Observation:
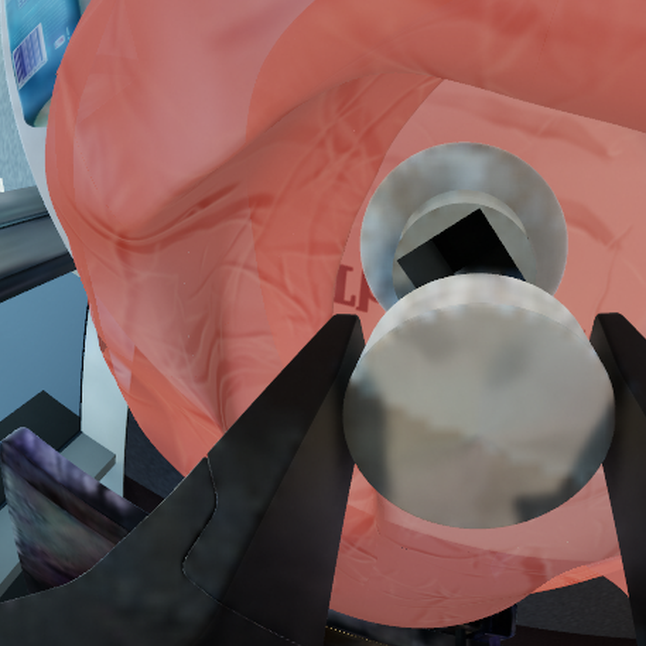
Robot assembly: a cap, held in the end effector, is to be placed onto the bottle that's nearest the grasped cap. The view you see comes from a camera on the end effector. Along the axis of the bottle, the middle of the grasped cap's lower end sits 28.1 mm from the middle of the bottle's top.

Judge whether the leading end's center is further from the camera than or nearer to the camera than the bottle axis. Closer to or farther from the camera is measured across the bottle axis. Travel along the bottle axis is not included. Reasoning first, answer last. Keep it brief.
Leading end at (478, 386), bottle at (464, 275)
Gap along the axis ≈ 28.1 mm
Pushed straight on, it lands at (474, 325)
Its miss has a component of 50.8 px further from the camera
Scale that way ≈ 4.36 px/mm
Offset = 50.8 / 4.36 = 11.7 mm
Answer: further
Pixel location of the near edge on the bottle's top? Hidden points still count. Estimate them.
(462, 202)
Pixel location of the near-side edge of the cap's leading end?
(475, 273)
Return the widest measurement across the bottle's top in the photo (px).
144 px
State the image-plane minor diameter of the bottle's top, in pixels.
137 px
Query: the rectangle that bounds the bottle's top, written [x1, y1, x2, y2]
[392, 203, 535, 341]
